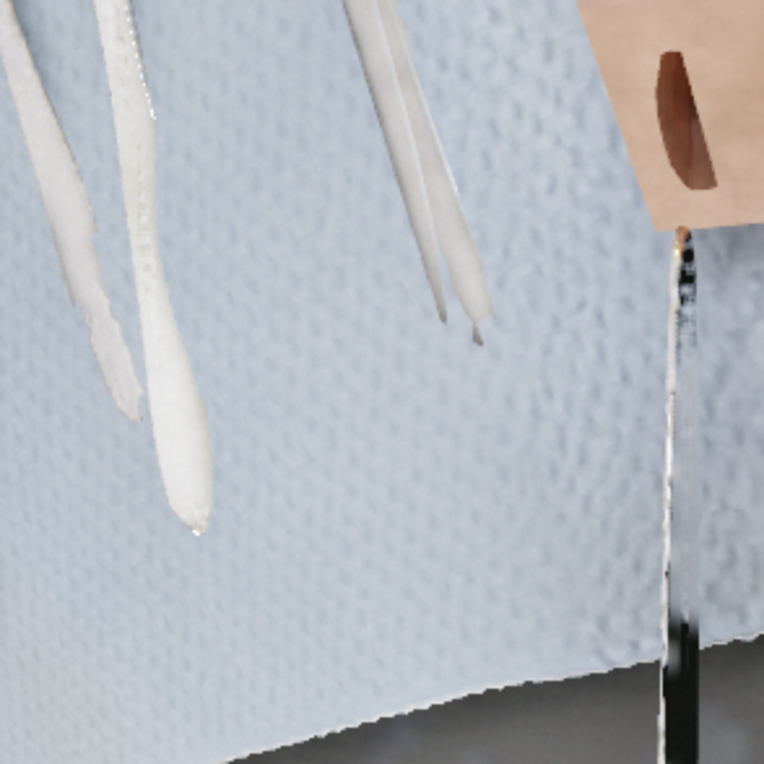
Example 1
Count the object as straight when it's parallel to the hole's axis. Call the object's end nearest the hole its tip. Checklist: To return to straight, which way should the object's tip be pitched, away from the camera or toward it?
The tip should be pitched 31.3° away from the camera.
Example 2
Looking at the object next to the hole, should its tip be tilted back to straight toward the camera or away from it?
Its tip should be tilted back away from the camera.
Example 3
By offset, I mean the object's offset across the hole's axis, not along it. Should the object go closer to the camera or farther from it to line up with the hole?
Closer
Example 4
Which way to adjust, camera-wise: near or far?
Near.
